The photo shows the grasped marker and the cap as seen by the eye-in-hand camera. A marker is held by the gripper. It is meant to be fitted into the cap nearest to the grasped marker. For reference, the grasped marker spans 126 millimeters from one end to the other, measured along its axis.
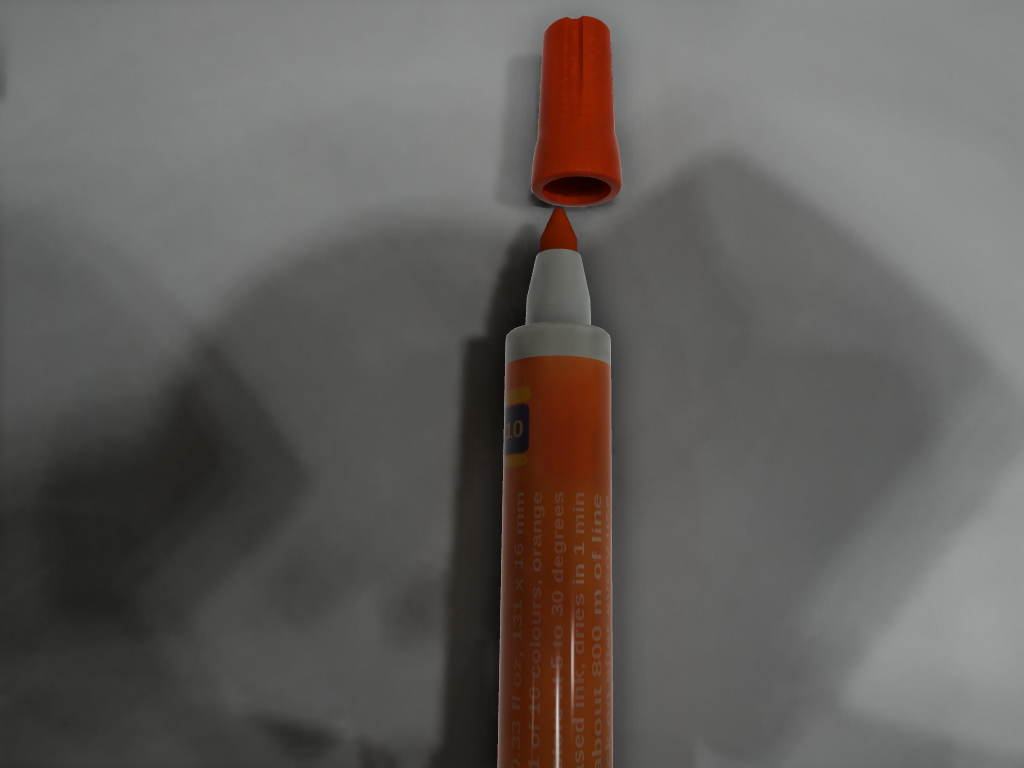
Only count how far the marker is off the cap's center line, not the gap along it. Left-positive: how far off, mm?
3 mm
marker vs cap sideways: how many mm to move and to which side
3 mm, right
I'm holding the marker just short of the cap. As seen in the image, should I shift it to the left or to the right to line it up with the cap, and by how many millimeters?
To the right, 3 mm
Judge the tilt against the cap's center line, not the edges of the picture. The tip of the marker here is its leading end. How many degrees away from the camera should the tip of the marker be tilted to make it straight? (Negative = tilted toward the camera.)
-3°
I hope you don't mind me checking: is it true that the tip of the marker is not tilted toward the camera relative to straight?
Yes
